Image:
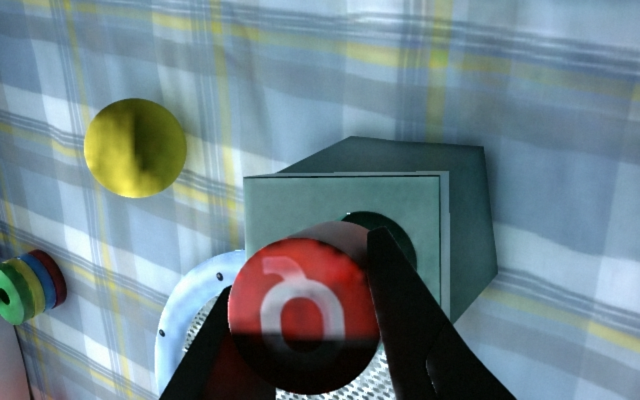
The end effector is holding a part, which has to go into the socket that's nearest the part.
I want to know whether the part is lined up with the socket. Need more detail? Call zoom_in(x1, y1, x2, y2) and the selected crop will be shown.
zoom_in(210, 90, 500, 380)
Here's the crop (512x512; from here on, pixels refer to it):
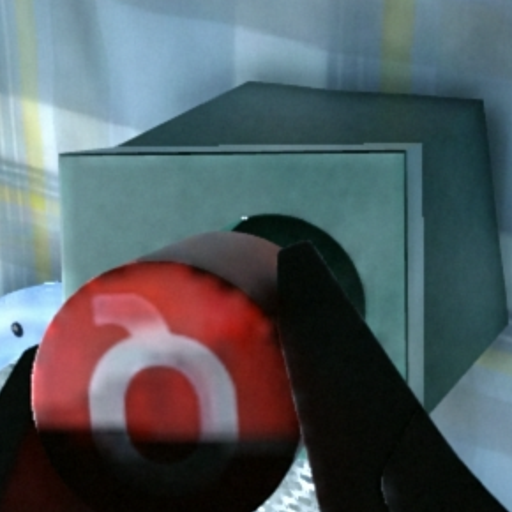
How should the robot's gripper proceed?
Shift the part 6.0 mm to the left and 4.8 mm toward the bottom of the picture. Then push it straight in.
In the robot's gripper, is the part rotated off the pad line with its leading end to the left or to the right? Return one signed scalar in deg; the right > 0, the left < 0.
0
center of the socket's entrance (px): [272, 306]
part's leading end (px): [227, 345]
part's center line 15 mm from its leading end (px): [196, 372]
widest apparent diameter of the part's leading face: 233 px
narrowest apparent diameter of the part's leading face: 218 px
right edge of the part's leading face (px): [343, 352]
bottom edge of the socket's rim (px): [272, 397]
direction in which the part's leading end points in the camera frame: [0.27, -0.08, 0.96]
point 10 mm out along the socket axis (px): [260, 316]
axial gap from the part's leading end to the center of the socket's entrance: 55.4 mm
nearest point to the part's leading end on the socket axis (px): [182, 379]
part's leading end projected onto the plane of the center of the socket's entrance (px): [306, 280]
